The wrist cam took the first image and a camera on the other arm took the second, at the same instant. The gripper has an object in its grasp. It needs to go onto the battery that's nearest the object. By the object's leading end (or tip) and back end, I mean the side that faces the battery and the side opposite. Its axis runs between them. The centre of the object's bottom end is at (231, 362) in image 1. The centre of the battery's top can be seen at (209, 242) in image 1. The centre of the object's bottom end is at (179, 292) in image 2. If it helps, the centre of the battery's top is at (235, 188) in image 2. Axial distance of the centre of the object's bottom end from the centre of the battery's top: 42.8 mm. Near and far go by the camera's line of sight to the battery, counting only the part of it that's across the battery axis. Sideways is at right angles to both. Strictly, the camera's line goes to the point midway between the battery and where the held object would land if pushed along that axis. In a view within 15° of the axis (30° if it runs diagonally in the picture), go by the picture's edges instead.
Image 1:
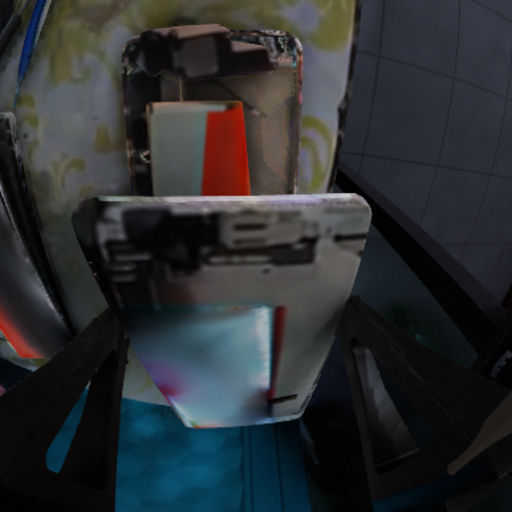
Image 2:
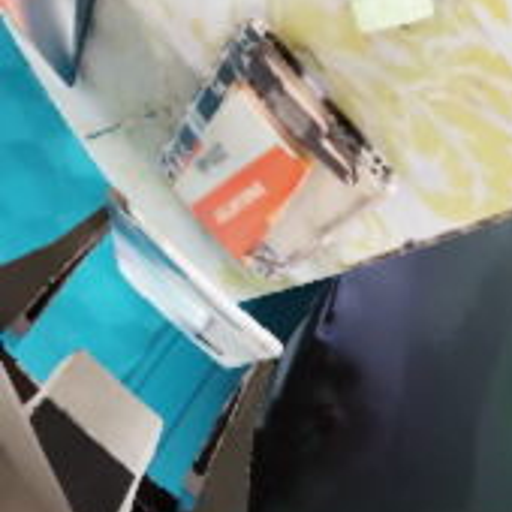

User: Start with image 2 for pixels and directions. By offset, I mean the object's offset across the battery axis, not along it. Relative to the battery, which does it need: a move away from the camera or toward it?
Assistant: toward

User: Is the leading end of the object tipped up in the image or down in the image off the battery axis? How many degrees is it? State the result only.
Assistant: 4 degrees up

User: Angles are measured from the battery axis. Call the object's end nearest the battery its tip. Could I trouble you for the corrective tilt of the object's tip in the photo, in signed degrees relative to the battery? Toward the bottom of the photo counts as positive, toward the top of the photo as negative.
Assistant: +4°

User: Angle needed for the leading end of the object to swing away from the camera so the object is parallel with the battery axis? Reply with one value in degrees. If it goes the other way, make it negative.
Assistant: 8

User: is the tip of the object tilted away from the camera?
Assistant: no

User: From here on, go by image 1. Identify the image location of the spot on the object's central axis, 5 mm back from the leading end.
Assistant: (232, 373)

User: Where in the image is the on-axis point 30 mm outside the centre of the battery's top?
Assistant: (204, 281)

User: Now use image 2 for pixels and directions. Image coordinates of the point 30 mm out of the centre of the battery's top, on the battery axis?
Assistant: (194, 235)

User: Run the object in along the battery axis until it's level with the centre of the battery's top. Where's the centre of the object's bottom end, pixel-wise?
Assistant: (233, 227)

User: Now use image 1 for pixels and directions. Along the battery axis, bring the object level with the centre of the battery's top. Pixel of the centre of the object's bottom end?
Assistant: (231, 298)

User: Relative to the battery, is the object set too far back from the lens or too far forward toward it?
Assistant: Too far back from the lens, 33.2 mm.

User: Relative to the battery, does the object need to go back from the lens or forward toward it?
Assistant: Forward toward the lens, 33.2 mm.
